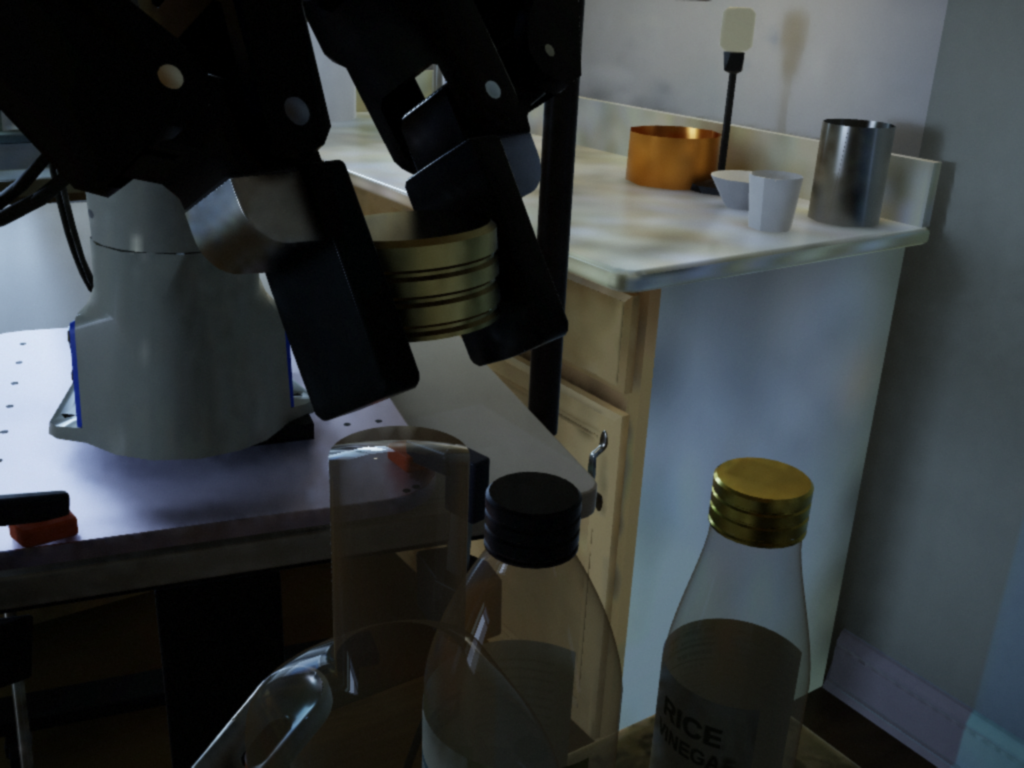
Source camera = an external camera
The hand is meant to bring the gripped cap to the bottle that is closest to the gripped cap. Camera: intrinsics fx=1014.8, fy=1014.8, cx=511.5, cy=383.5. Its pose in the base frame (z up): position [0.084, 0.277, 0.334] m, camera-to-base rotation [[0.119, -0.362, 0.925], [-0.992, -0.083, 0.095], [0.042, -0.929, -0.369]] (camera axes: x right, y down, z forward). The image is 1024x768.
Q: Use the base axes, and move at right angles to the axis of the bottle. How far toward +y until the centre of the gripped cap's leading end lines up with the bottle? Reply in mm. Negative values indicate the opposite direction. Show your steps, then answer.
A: Move to the right ≈ -2.3 mm, along [0.21, -0.98, 0.00]
Move further from the camera ≈ -8.1 mm, along [0.98, 0.21, 0.00]
y: -2.3 × -0.98 + -8.1 × 0.21 = 0.6 mm
Answer: 0.6

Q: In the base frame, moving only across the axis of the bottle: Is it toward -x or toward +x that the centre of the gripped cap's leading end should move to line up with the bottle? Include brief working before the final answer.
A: Move to the right ≈ -2.3 mm, along [0.21, -0.98, 0.00]
Move further from the camera ≈ -8.1 mm, along [0.98, 0.21, 0.00]
x: -2.3 × 0.21 + -8.1 × 0.98 = -8.4 mm
Answer: -x

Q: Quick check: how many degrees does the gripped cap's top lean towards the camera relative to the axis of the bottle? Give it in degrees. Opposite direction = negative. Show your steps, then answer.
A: If it were straight, the gripped cap would be seen about 72° from end-on
It's seen about 75° from end-on
Its top leans 75 - 72 = 3° further from the camera, so its lower end points nearer to the camera
Answer: -3

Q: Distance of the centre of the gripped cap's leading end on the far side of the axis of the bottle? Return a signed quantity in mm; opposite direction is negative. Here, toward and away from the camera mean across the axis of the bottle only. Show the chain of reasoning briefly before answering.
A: Lower end at (413, 318), bottle at (399, 454)
Gap along the axis ≈ 22.6 mm
Pushed straight on, it lands at (412, 435)
Its miss has a component of 19.1 px further from the camera
Scale that way ≈ 2.37 px/mm
Offset = 19.1 / 2.37 = 8.1 mm
Answer: 8.1

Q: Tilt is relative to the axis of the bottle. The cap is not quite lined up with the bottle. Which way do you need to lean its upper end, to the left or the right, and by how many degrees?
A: To the right, 5°

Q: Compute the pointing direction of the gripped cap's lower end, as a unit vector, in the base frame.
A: [-0.04, -0.10, -0.99]

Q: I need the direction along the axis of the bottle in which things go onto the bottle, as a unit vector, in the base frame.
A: [0.00, 0.00, -1.00]
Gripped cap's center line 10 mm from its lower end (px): (408, 262)
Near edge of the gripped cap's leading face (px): (413, 343)
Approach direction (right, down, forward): [-0.04, 0.93, 0.37]
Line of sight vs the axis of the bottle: 64 degrees
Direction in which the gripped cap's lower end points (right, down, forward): [0.05, 0.94, 0.33]
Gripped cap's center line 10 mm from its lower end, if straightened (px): (413, 263)
